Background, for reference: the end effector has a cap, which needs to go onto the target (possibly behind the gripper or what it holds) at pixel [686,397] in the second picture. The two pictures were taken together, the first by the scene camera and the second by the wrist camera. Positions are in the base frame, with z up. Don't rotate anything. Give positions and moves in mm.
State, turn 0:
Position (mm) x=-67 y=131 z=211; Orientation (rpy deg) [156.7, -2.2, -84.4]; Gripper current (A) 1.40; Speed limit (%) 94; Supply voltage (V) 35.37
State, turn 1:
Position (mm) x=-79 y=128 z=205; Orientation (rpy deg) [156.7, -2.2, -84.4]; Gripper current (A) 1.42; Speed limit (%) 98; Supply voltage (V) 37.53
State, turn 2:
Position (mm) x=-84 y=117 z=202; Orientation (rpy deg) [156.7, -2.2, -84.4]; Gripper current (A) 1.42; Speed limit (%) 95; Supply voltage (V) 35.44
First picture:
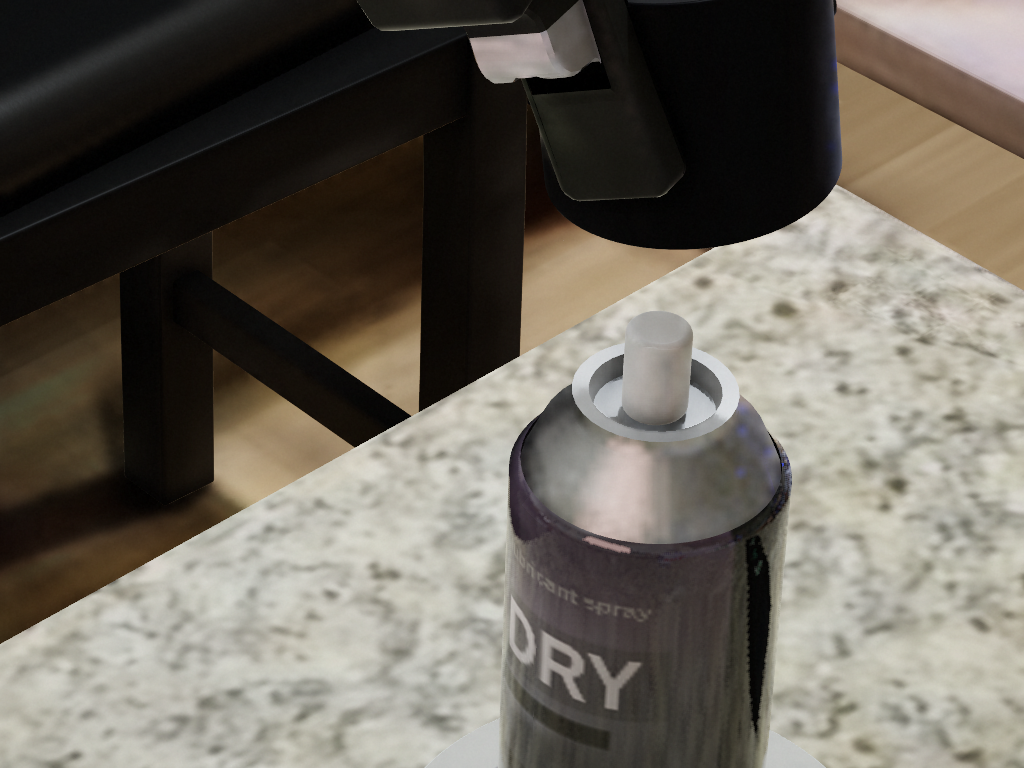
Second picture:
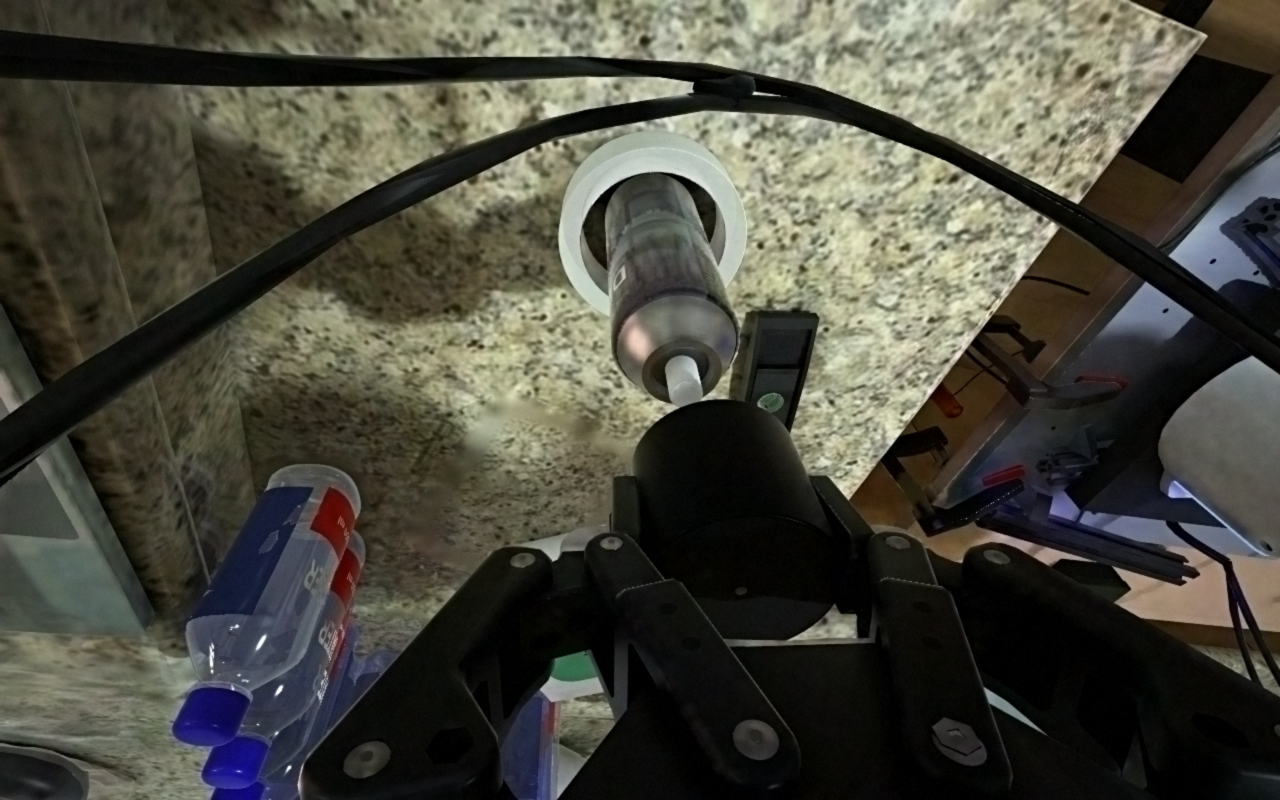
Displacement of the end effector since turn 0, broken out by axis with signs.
x=-17 y=-14 z=-9

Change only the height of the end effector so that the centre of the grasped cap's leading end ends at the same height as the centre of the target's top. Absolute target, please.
x=-84 y=117 z=170
